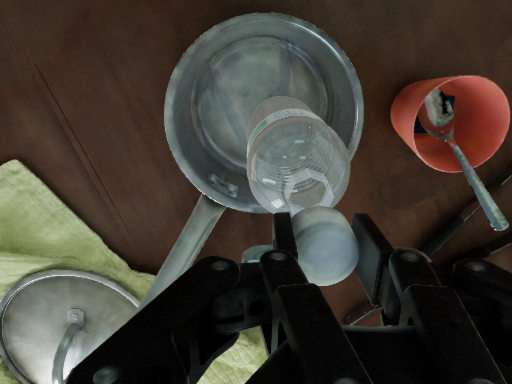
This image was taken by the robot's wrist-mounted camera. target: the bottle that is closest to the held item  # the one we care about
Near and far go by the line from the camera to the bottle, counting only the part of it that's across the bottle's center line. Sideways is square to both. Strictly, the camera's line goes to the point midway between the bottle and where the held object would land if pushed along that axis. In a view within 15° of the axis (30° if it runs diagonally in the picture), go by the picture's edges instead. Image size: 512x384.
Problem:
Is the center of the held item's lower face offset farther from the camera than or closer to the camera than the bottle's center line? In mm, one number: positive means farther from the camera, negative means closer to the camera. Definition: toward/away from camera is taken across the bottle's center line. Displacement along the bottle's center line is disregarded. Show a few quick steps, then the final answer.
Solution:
Leading end at [316, 237], bottle at [309, 198]
Gap along the axis ≈ 33.5 mm
Pushed straight on, it lands at [306, 208]
Its miss has a component of 8.3 px farther from the camera
Scale that way ≈ 1.8 px/mm
Offset = 8.3 / 1.8 = 4.6 mm
So: 4.6
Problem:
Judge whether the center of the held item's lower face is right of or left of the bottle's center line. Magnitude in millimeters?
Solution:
3.7 mm left
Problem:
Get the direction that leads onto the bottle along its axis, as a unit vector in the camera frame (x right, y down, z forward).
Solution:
[-0.02, -0.34, 0.94]
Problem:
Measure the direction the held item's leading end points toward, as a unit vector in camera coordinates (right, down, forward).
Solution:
[-0.02, -0.34, 0.94]
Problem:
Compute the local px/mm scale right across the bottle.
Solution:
2.0
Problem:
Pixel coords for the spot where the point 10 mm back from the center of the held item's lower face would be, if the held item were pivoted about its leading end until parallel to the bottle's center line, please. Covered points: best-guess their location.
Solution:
[320, 247]
